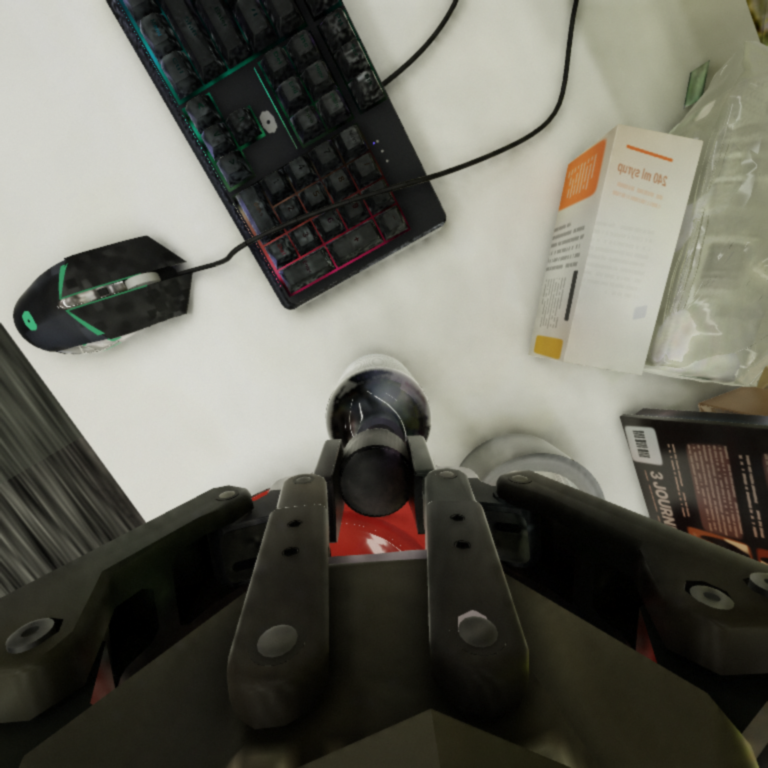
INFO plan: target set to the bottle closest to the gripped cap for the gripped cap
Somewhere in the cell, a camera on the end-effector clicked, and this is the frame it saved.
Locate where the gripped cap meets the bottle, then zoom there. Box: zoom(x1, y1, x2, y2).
zoom(290, 390, 430, 530)
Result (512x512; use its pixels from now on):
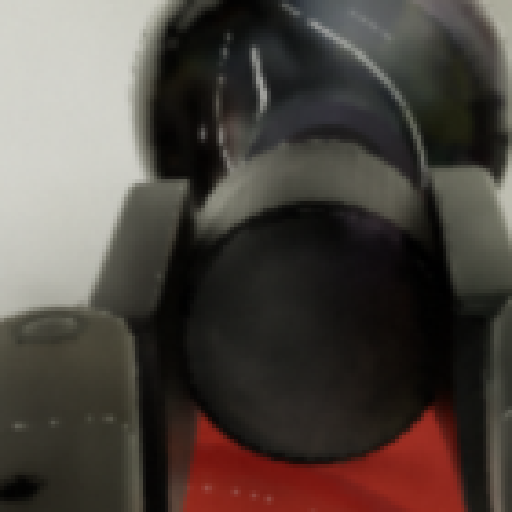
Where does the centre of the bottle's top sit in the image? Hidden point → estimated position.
[328, 188]
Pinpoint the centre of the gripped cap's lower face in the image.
[314, 261]
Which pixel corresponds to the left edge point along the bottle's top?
[238, 192]
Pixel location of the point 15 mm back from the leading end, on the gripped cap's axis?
[316, 314]
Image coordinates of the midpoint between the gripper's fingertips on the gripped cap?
[314, 271]
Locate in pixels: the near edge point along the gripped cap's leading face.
[309, 138]
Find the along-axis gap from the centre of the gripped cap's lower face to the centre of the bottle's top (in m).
0.0245
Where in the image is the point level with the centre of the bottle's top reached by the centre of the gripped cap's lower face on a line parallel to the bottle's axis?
[312, 190]
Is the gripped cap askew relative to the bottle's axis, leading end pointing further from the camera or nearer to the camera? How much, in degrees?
1 degree further
